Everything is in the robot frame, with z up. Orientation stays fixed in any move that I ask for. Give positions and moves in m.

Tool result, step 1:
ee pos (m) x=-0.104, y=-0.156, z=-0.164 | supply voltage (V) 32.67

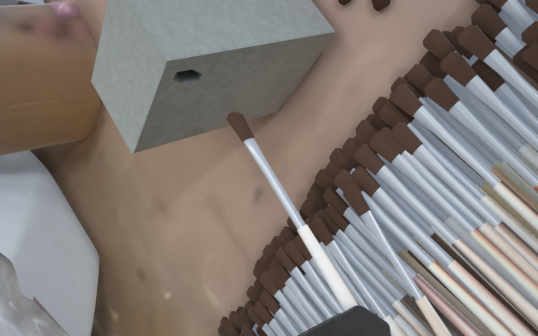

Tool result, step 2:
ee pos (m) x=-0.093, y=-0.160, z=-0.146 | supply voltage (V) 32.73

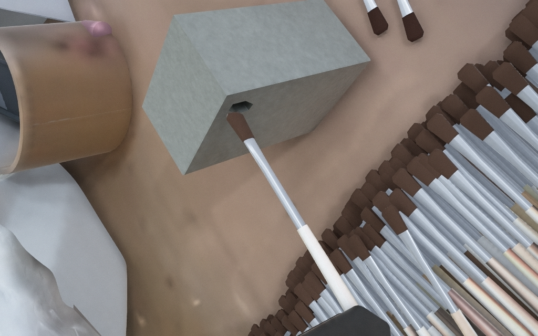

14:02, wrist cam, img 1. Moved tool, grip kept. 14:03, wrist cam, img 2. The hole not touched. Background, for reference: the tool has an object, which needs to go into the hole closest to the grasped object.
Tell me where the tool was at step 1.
x=-0.104, y=-0.156, z=-0.164
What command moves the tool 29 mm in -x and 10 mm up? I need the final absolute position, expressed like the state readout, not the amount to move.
x=-0.122, y=-0.160, z=-0.136
